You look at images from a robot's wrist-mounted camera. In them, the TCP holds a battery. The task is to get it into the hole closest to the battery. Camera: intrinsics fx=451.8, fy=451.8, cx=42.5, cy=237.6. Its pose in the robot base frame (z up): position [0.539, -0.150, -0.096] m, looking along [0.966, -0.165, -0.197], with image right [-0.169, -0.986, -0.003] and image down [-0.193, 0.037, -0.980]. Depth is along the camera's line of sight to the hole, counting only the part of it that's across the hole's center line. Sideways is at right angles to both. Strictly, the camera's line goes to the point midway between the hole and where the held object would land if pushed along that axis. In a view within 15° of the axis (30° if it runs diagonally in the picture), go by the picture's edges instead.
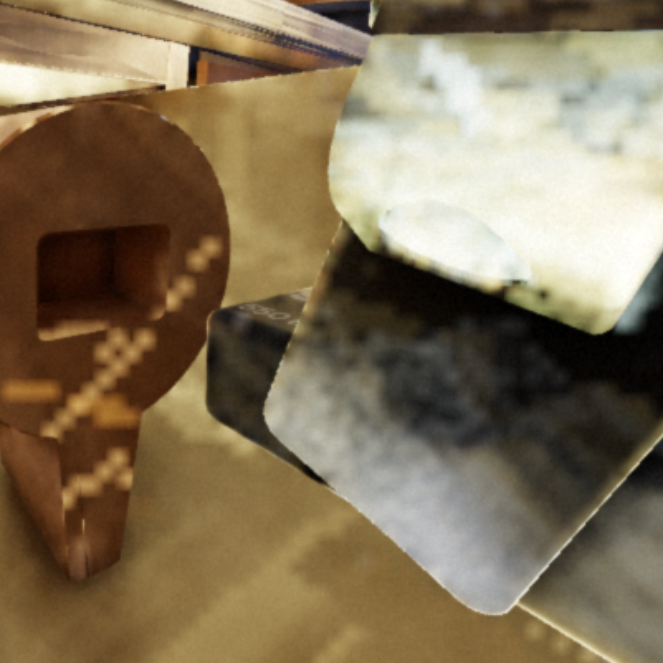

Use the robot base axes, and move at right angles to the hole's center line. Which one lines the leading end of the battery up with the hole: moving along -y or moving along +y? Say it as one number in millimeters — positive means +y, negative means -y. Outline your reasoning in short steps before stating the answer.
Move toward the bottom of the picture ≈ 0.6 mm, along [-0.13, 0.44, -0.89]
Move to the far side ≈ -18.8 mm, along [0.24, -0.85, -0.46]
y: 0.6 × 0.44 + -18.8 × -0.85 = 16.2 mm
So: 16.2
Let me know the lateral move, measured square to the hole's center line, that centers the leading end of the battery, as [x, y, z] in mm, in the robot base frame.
[-4.6, 16.3, 8.2]
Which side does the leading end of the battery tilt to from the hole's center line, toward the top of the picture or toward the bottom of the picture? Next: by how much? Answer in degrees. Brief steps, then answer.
Leading end at x=259, y=345
30 mm back along its center line: x=516, y=444
If it were straight, that would be at x=510, y=458
The difference has a component of 14.7 px toward the top of the picture
At about 9.78 px/mm, that's 14.7 / 9.78 = 1.5 mm
Its back end leans asin(1.5 / 30) = 3° that way, so its leading end points toward the bottom of the picture
So: 3° down
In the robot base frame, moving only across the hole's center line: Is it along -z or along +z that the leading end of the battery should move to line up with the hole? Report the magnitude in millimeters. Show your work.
Move toward the bottom of the picture ≈ 0.6 mm, along [-0.13, 0.44, -0.89]
Move to the far side ≈ -18.8 mm, along [0.24, -0.85, -0.46]
z: 0.6 × -0.89 + -18.8 × -0.46 = 8.1 mm
So: 8.1 mm +z
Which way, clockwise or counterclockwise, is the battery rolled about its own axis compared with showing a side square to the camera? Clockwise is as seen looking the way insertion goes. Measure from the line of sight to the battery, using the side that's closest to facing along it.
counterclockwise
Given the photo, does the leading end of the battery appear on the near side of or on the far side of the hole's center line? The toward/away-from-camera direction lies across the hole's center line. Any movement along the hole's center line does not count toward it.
far side
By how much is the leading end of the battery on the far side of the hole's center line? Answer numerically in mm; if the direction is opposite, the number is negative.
18.8
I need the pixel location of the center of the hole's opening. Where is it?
x=107, y=279
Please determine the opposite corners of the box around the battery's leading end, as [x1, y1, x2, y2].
[199, 283, 313, 415]
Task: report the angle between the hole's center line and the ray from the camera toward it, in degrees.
37
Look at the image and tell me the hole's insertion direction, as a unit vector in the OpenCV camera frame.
[-0.43, -0.18, 0.88]
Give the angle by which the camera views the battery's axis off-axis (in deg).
56
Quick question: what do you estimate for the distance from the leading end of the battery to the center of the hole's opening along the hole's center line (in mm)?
18.6
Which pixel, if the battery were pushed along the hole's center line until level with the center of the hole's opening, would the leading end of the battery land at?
x=178, y=308
